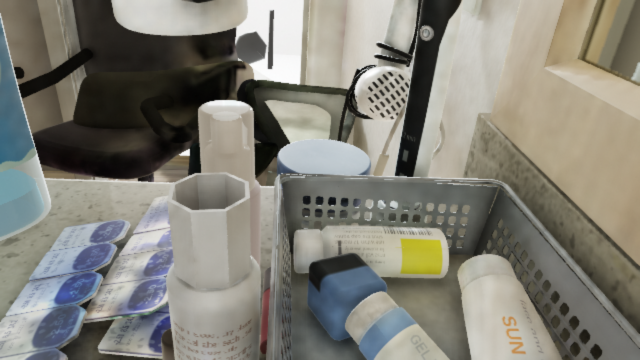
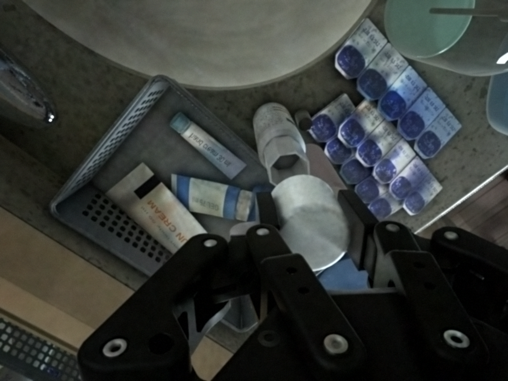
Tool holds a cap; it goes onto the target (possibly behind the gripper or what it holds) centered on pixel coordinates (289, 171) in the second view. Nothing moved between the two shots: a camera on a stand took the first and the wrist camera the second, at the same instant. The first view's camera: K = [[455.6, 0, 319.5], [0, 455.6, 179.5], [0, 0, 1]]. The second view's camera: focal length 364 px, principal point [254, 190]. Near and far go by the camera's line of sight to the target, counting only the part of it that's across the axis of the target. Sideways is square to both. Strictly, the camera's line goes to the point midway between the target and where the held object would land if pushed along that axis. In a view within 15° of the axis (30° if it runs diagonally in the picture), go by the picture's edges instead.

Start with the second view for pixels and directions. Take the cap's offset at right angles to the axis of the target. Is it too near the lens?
Yes
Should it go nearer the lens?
No
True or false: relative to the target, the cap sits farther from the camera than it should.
False
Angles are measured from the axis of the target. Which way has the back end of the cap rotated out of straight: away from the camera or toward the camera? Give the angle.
Toward the camera, 4°
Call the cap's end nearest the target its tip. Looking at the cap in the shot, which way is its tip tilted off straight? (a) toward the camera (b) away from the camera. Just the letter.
b
